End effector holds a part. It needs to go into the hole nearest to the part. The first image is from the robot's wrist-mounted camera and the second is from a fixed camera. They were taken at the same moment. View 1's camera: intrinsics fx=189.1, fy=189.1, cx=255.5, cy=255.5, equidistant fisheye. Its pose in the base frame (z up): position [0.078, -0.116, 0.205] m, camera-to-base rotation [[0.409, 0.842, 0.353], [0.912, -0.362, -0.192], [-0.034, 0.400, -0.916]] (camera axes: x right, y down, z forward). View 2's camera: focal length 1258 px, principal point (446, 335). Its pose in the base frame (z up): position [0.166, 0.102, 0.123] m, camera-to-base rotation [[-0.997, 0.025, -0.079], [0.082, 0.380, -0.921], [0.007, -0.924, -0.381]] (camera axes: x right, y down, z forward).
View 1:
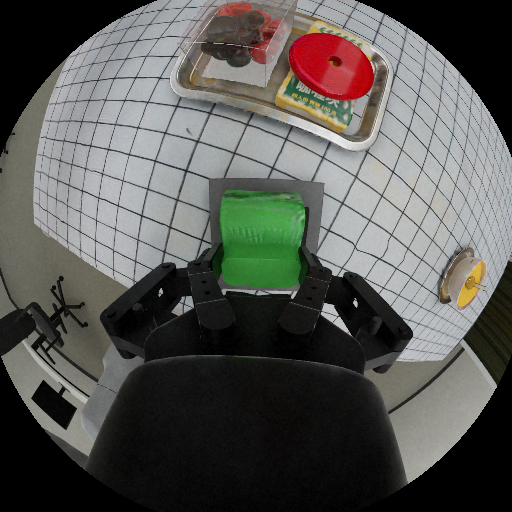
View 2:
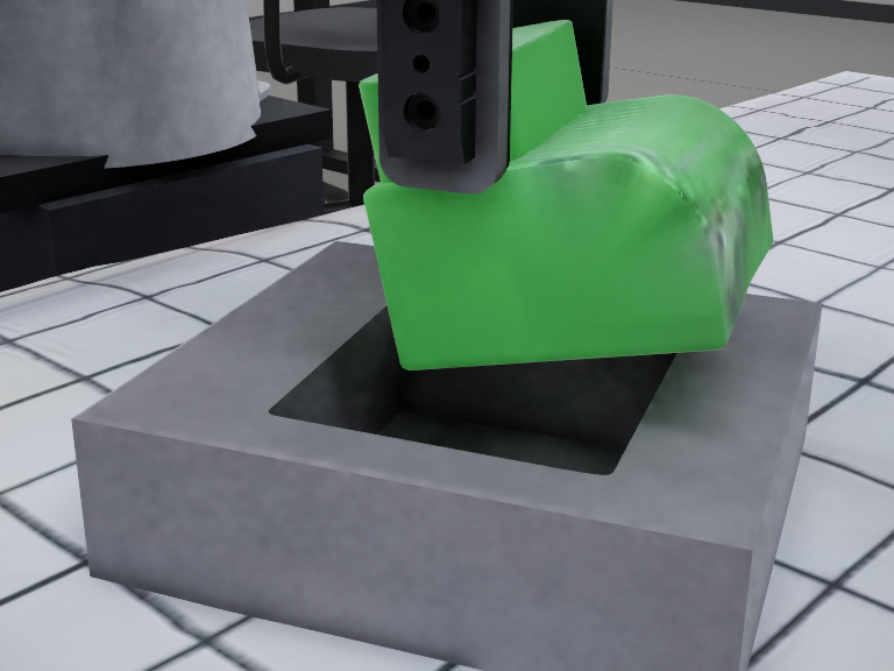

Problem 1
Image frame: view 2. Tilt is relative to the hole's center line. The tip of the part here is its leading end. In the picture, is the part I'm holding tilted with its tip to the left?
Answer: No
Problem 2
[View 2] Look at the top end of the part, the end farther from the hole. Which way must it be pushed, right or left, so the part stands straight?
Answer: Right
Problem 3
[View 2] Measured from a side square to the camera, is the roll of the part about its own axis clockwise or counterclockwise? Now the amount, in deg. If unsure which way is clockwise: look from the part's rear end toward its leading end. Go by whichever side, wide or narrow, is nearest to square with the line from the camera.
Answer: clockwise, 18 degrees
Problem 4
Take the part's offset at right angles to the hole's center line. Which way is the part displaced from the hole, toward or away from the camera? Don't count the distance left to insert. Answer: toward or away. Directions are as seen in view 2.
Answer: away
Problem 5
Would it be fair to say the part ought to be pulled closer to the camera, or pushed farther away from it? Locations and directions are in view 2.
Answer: pulled
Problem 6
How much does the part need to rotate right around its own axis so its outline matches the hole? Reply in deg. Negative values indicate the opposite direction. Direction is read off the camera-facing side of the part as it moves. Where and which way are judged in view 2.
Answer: 0
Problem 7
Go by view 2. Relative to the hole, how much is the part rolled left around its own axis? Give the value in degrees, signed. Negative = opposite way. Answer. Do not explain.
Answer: 0
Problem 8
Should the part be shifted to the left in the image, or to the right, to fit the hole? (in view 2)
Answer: It should be shifted to the left.
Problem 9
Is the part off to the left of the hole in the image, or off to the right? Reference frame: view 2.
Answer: It's off to the right.
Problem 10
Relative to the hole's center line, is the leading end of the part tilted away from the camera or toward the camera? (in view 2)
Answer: toward
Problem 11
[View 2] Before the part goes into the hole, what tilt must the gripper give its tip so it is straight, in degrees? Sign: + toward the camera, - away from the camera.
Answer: -4°
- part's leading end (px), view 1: (260, 222)
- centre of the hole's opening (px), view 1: (274, 237)
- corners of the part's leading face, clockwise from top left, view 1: (225, 189), (298, 192), (290, 251), (229, 248)
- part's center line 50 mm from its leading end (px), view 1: (259, 253)
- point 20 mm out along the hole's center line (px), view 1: (275, 244)
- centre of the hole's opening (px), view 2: (488, 371)
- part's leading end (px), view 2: (596, 305)
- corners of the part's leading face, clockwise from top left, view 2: (395, 374), (502, 270), (775, 244), (725, 352)
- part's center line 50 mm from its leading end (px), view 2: (552, 61)
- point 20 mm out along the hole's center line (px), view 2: (490, 278)
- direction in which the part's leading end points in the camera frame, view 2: [0.21, 0.93, 0.30]
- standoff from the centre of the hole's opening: 12 mm
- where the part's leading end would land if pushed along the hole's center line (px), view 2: (593, 358)
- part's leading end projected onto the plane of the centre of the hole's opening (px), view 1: (261, 219)
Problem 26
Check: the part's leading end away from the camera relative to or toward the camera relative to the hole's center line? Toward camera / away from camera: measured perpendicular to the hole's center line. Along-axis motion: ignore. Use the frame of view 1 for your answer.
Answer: toward
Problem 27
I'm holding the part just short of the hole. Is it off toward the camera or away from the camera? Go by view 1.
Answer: It's off toward the camera.
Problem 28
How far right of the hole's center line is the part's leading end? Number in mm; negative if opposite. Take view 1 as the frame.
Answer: -12
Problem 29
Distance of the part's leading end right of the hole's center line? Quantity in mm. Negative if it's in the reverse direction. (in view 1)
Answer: -12
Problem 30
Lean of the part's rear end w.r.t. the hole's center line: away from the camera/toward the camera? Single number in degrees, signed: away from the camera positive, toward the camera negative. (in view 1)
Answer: 13
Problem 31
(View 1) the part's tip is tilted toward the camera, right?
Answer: yes
